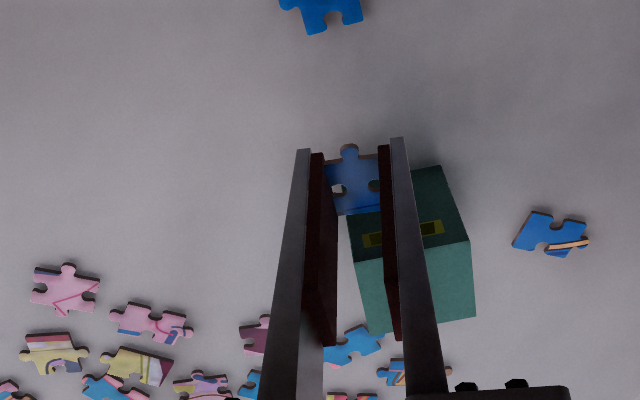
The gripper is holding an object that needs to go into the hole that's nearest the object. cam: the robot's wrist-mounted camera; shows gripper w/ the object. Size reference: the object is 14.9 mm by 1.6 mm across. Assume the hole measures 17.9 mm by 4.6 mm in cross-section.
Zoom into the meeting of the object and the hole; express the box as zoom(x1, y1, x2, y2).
zoom(280, 80, 500, 300)
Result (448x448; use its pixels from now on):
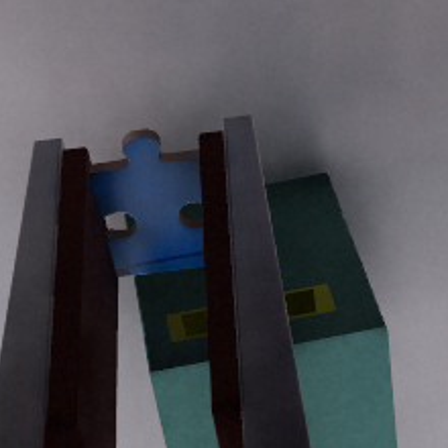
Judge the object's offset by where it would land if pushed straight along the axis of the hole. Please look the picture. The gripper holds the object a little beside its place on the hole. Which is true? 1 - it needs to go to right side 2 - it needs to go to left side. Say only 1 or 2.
1
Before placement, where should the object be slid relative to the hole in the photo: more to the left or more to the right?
It should be slid more to the right.
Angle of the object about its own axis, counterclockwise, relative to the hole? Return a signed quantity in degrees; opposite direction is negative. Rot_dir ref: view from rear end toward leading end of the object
-6
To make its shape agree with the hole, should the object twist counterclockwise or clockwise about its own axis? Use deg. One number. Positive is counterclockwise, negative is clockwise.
6
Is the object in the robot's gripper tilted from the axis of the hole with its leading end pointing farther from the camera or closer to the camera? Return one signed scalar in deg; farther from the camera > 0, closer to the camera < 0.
11
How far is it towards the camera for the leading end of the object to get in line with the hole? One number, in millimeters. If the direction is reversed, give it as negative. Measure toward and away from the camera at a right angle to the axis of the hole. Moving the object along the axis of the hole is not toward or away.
3
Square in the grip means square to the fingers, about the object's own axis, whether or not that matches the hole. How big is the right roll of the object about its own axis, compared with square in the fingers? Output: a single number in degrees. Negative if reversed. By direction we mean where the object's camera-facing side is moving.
2
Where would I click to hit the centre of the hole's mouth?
(249, 312)
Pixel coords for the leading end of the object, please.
(168, 267)
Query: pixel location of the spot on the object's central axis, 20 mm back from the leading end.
(145, 162)
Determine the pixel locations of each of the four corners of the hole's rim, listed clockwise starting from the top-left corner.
(181, 314), (313, 288), (320, 310), (185, 337)
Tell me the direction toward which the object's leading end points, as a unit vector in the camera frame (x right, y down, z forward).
[0.19, 0.64, 0.75]
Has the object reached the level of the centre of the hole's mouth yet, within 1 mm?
No
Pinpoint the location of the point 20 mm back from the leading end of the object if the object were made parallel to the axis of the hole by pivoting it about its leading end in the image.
(143, 141)
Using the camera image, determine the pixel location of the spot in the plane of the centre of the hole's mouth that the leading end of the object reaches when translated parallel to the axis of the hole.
(178, 312)
